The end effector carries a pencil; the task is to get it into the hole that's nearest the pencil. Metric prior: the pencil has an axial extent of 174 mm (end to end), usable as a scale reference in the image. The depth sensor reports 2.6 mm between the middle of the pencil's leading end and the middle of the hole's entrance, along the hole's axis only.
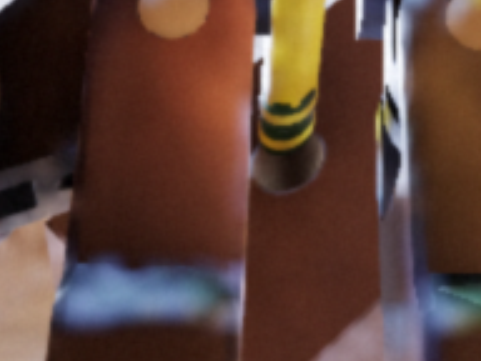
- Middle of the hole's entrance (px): [288, 159]
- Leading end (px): [287, 137]
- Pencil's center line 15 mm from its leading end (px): [292, 80]
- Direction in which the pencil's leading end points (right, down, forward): [-0.06, 0.66, 0.75]
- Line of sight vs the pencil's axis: 30 deg
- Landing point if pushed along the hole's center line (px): [287, 147]

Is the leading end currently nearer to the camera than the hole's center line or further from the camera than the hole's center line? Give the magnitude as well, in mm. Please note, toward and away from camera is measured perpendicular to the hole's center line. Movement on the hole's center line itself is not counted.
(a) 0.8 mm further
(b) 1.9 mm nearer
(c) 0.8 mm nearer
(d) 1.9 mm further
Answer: d

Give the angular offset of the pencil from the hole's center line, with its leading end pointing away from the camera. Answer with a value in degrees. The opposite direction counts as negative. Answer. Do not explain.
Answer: 3

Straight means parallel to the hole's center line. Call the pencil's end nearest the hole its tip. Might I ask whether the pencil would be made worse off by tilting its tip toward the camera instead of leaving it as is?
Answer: No
